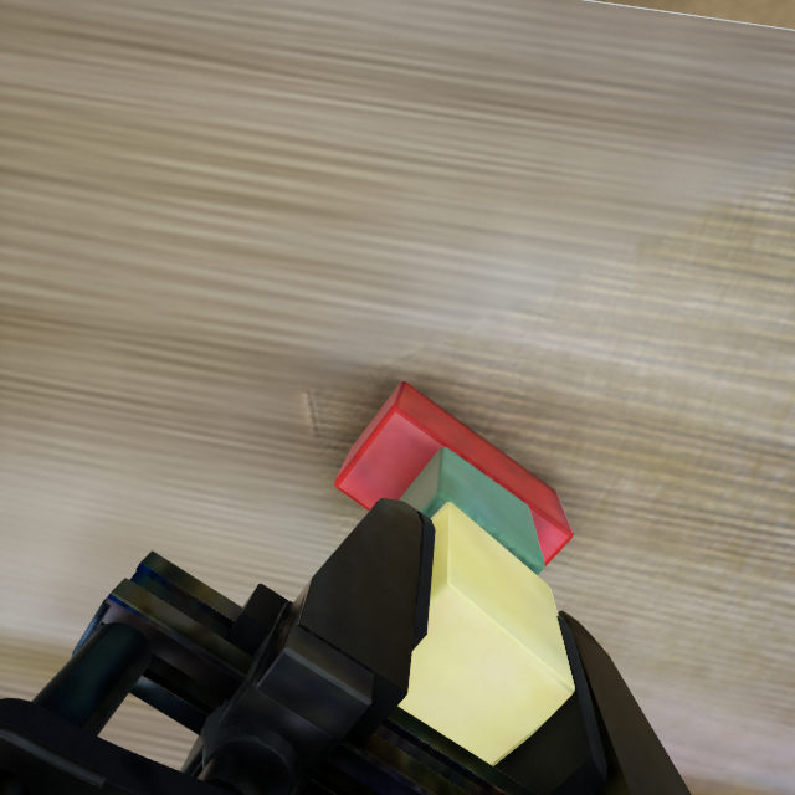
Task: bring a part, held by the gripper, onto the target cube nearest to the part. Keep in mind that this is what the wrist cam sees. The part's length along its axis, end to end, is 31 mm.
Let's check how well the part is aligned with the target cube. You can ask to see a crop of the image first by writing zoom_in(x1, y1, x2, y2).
zoom_in(250, 390, 610, 750)
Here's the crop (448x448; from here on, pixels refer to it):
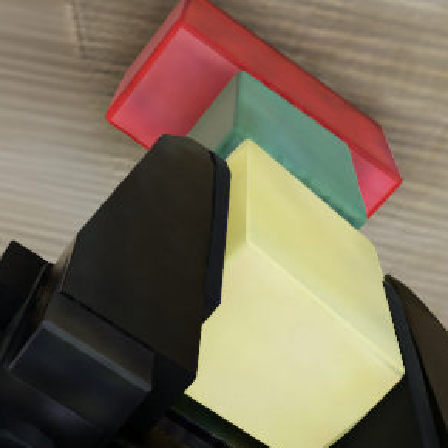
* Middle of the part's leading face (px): x=253, y=245
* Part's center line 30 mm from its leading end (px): x=253, y=376
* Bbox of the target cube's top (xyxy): [140, 125, 372, 331]
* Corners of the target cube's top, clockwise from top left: x=236, y=125, x=372, y=220, x=269, y=331, x=140, y=244
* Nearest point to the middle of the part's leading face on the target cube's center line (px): x=253, y=249
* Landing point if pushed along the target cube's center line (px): x=253, y=228
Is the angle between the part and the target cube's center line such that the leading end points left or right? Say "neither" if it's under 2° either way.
neither
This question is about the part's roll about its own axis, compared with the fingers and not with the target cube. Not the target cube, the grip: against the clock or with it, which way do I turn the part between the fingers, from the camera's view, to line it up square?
against
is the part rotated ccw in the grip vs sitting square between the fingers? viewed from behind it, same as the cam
no
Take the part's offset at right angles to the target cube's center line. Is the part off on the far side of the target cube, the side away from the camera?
No
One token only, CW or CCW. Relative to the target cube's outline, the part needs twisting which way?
CCW
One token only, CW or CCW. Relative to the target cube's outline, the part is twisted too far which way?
CW
